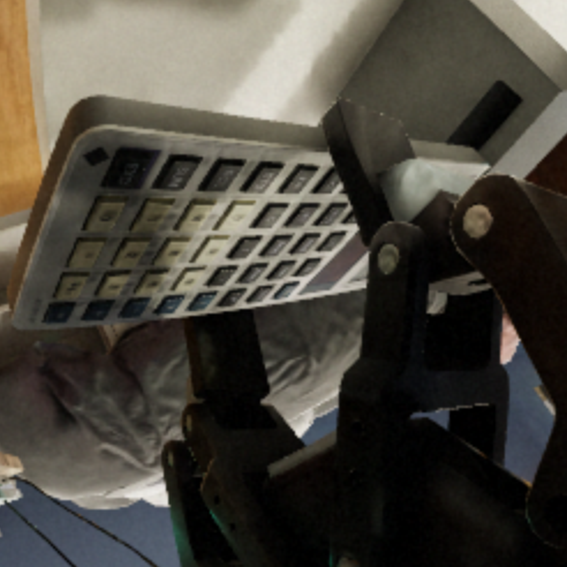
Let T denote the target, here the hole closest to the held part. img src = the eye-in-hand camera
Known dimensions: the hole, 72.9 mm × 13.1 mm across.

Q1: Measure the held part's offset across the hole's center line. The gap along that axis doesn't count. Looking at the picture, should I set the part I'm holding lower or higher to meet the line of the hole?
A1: higher

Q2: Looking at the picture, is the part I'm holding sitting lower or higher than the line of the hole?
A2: lower

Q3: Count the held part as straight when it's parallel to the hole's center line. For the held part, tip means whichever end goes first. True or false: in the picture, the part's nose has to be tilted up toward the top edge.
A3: True

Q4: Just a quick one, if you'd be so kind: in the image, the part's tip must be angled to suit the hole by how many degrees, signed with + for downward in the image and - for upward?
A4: -8°

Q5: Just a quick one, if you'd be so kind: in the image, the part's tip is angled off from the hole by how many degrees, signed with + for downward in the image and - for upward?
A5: +8°

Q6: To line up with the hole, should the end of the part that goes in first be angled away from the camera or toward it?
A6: toward

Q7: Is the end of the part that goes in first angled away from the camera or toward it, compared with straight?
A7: away
